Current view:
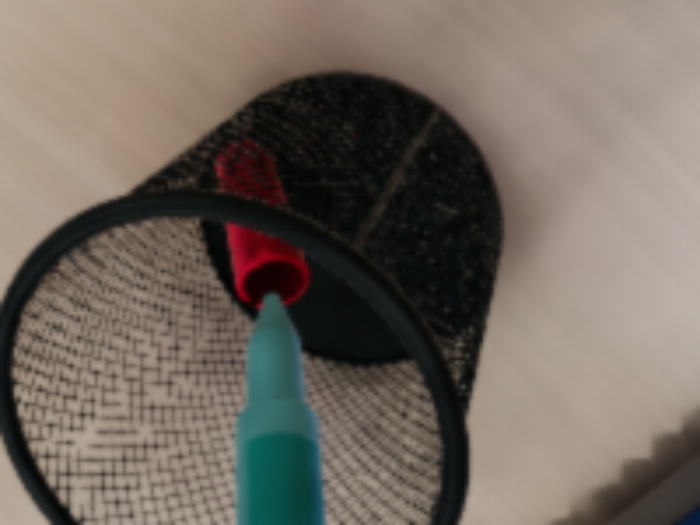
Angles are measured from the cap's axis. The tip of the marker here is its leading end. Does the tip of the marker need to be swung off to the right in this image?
No.
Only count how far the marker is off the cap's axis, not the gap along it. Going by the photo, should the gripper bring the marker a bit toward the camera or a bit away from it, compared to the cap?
A bit away from the camera, 4.3 mm.
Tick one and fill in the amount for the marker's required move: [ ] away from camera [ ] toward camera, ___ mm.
Away from camera, 4.3 mm
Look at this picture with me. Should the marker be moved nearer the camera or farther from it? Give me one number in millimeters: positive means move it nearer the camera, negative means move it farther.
-4.3 mm
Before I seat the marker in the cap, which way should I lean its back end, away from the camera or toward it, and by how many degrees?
Away from the camera, by 5 degrees.
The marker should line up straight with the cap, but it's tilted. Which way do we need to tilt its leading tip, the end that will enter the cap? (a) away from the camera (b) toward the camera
b
